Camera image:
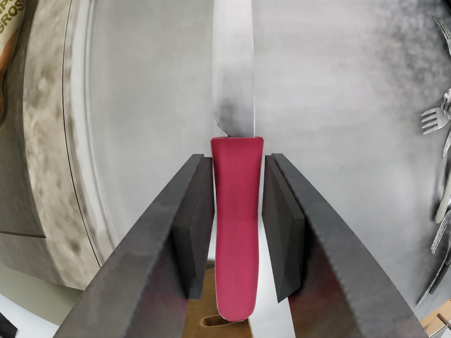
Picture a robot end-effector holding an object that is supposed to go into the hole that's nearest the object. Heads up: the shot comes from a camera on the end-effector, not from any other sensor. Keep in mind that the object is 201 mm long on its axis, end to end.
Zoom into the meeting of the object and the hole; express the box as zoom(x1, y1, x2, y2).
zoom(170, 168, 340, 338)
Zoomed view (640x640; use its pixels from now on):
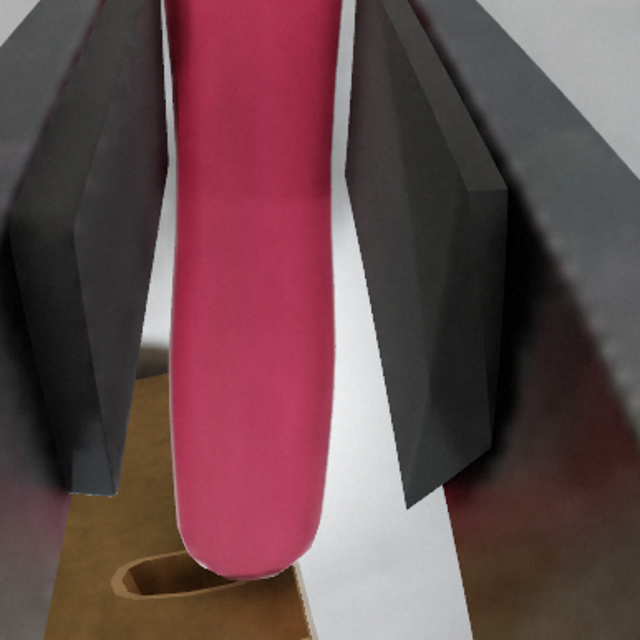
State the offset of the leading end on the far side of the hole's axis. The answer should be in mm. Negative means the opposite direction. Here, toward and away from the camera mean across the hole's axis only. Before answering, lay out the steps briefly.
Leading end at x=248, y=568, hole at x=188, y=572
Gap along the axis ≈ 3.5 mm
Pushed straight in, it lands at x=253, y=581
Its miss has a component of 30.8 px toward the camera
Scale that way ≈ 4.3 px/mm
Offset = 30.8 / 4.3 = 7.2 mm
Answer: -7.2
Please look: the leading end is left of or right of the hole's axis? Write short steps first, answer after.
Leading end at x=248, y=568, hole at x=188, y=572
Gap along the axis ≈ 3.5 mm
Pushed straight in, it lands at x=253, y=581
Its miss has a component of 57.0 px right
Scale that way ≈ 6.32 px/mm
Offset = 57.0 / 6.32 = 9.0 mm
Answer: Right
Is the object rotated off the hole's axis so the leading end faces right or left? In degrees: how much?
Left, 10 degrees
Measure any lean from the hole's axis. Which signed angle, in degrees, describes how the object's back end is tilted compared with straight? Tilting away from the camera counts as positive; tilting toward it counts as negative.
-13°
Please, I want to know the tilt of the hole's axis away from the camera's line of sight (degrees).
44 degrees
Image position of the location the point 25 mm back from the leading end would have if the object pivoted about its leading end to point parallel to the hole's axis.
x=207, y=455
